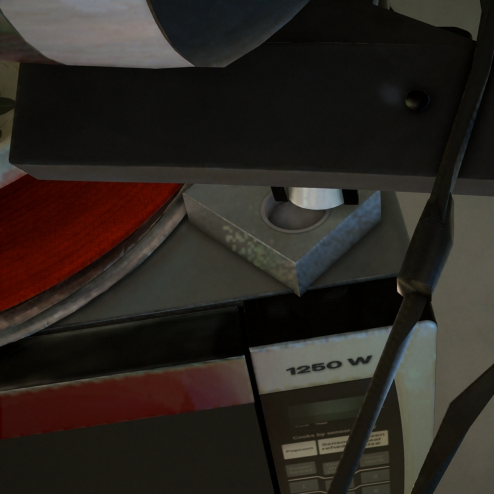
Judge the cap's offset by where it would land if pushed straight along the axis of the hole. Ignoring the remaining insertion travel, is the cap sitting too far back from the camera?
No.
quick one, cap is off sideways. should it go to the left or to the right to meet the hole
to the left
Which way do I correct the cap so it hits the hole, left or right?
left
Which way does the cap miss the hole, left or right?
right
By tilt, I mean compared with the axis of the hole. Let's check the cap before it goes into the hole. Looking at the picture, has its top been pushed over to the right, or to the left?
Right
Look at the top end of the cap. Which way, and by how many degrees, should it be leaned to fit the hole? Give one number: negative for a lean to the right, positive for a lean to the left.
+4°
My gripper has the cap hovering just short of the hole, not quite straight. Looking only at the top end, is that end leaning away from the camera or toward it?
Away from the camera.
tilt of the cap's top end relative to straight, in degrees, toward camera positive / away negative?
-15°
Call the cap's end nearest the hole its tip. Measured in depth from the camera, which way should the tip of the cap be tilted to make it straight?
Away from the camera
